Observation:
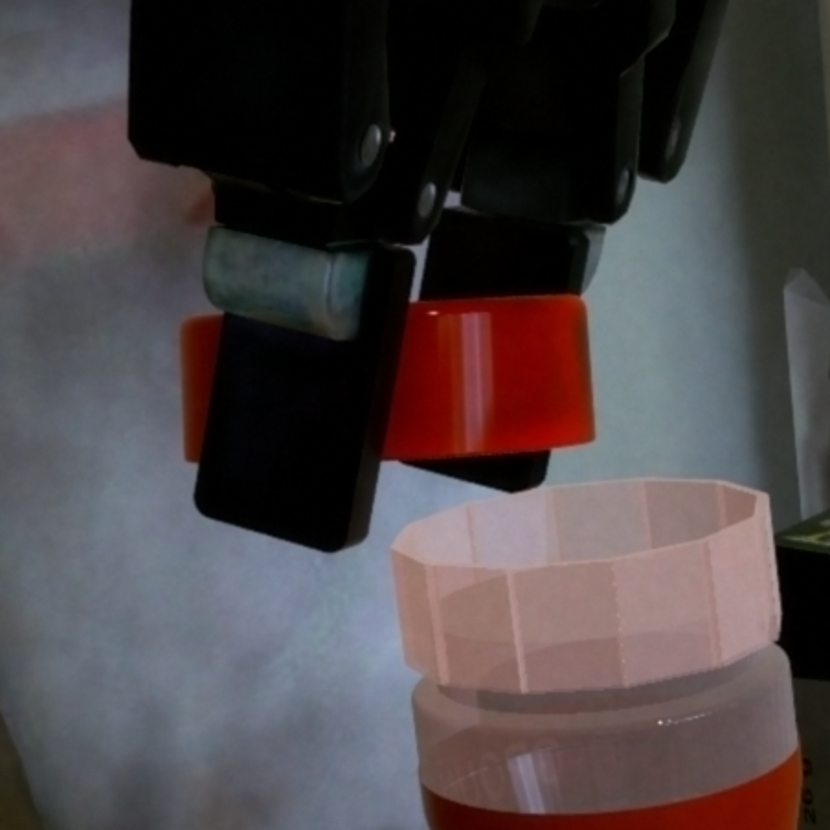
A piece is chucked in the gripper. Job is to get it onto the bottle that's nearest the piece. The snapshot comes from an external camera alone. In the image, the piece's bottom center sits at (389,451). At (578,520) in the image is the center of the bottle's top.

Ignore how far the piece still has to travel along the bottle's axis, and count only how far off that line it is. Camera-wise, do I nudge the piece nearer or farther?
nearer
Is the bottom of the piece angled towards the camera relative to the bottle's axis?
Yes
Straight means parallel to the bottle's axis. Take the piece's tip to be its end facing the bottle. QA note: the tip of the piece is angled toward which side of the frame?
Left
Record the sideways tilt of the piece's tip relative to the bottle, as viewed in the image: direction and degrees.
Left, 4°
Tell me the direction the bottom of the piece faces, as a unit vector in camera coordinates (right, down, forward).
[0.06, 1.00, 0.02]
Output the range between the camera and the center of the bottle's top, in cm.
33.4 cm
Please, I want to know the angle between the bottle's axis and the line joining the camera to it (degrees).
78°
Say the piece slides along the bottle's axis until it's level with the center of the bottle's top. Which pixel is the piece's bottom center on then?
(398,521)
